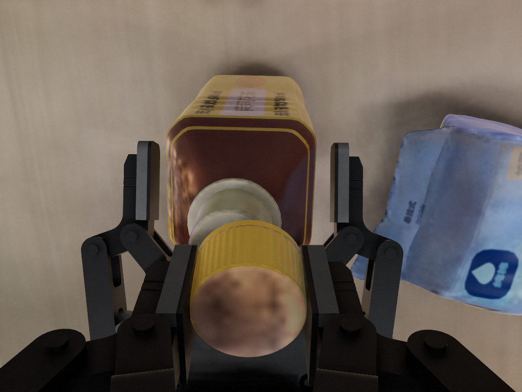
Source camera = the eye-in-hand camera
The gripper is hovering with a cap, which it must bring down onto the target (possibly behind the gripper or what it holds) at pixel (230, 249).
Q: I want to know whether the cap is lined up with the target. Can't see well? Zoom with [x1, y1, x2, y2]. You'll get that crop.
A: [140, 140, 370, 370]
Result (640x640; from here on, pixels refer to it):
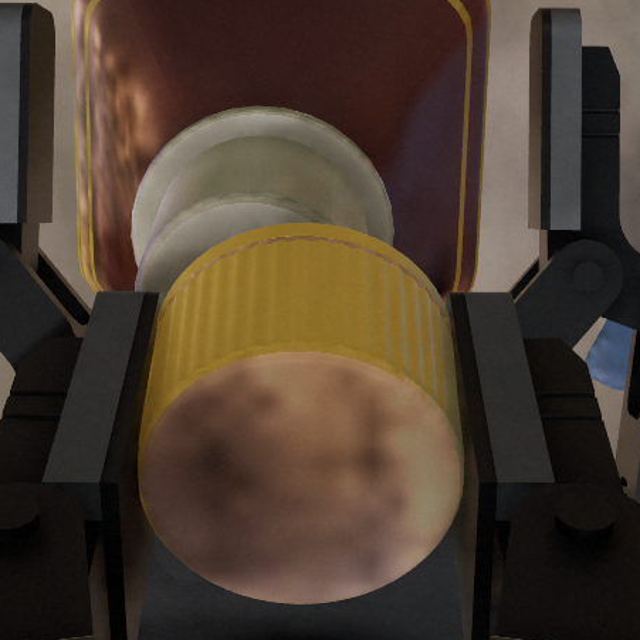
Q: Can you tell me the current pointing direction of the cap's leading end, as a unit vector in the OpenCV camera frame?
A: [0.00, -0.47, 0.88]
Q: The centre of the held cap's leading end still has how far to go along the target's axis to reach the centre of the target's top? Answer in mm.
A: 5.3 mm
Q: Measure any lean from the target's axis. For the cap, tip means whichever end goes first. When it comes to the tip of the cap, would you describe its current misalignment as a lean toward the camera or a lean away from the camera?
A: Toward
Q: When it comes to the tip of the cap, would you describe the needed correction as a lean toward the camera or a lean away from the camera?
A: Away
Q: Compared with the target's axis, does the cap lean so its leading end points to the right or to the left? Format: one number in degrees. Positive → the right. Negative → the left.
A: -3
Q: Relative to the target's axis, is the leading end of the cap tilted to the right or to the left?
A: Left
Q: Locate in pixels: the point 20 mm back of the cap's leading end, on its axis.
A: (300, 470)
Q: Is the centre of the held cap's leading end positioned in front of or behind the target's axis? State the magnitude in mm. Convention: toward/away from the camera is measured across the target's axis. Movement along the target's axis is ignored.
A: Behind, 2.3 mm
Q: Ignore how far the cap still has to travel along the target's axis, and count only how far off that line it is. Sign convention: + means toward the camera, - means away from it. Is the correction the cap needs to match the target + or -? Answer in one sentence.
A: The correction is +.
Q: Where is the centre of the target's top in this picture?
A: (250, 303)
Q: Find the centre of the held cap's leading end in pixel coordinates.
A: (303, 351)
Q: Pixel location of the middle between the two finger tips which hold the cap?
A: (304, 397)
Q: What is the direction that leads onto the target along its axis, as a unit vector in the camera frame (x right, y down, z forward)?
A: [0.02, -0.31, 0.95]
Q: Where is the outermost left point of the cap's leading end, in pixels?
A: (153, 335)
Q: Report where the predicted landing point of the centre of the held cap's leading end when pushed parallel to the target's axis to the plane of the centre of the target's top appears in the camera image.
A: (305, 330)
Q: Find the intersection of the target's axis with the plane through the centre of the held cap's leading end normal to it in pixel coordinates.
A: (246, 323)
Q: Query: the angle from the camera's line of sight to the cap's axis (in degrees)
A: 35°
